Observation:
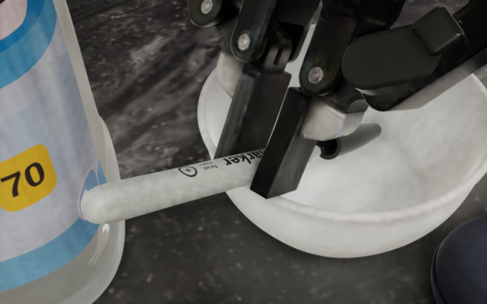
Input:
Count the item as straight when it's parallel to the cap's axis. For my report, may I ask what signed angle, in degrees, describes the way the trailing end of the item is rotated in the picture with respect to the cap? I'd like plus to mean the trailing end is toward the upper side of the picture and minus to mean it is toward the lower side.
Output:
+1.6°

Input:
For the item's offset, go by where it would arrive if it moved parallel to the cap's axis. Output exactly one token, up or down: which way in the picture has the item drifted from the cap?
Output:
down

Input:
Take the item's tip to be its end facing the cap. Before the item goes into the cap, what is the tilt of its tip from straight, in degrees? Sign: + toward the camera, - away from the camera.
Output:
-1.5°

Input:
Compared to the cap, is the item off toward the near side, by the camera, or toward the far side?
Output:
Toward the far side, 2 mm.

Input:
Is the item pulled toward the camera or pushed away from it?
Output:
pushed

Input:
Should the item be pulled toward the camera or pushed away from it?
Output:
pulled
